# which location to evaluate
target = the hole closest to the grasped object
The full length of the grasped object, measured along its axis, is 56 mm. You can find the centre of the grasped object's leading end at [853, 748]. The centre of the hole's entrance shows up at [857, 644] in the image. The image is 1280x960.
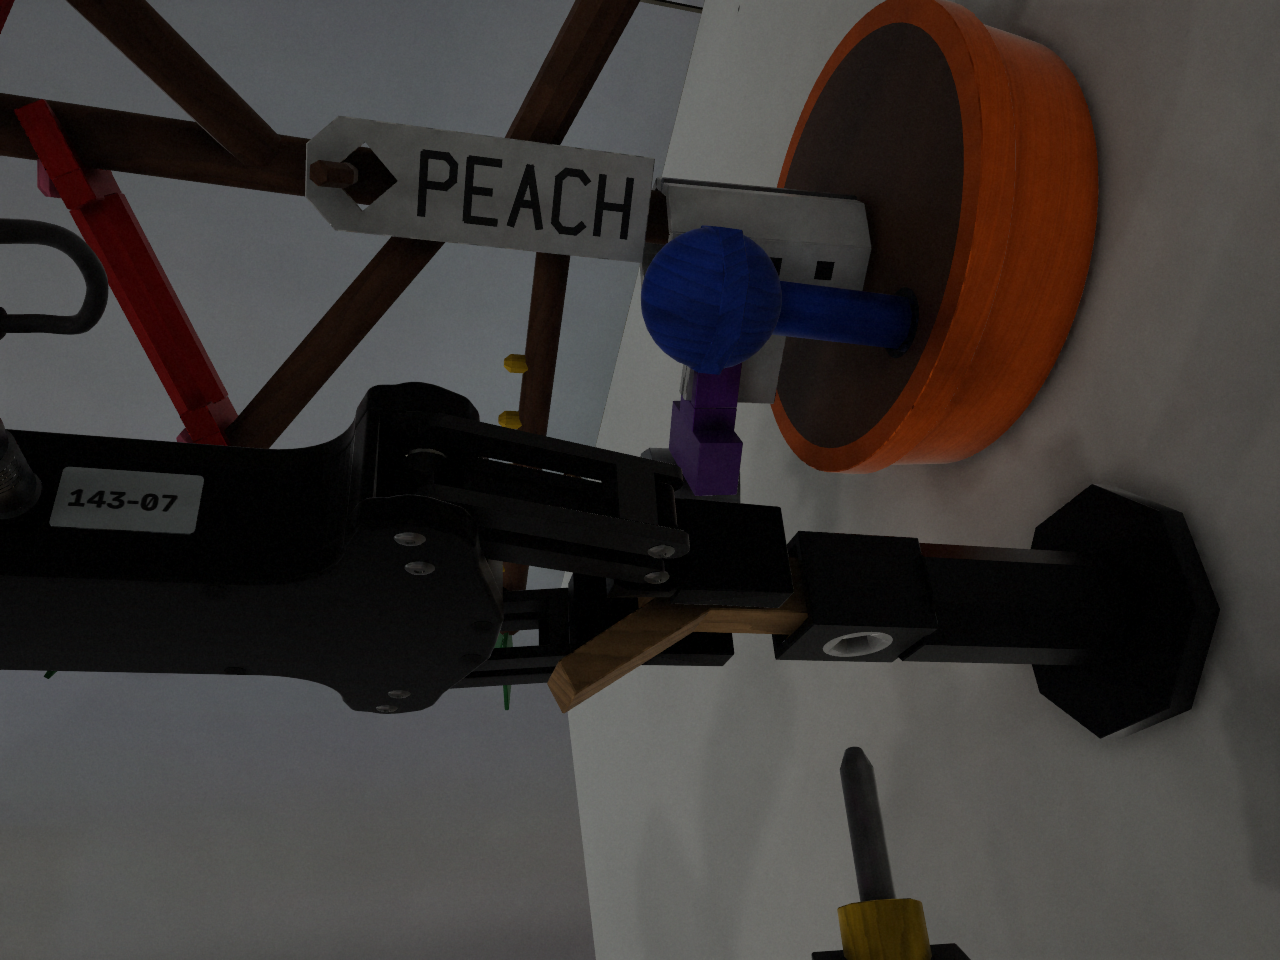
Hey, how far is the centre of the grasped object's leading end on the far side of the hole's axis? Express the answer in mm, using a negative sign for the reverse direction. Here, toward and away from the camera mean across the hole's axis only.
3

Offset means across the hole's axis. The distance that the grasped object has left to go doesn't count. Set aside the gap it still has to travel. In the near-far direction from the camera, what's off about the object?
It's too far from the camera.

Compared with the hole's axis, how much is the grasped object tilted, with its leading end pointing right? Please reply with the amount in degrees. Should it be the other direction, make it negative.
1

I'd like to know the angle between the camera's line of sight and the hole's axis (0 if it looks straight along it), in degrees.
71°

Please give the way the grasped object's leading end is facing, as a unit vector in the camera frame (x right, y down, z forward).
[-0.06, -0.86, 0.50]

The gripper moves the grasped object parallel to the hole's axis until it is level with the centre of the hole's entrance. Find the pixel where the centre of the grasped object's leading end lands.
[836, 652]

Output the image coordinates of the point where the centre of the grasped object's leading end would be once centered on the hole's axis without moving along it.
[875, 741]
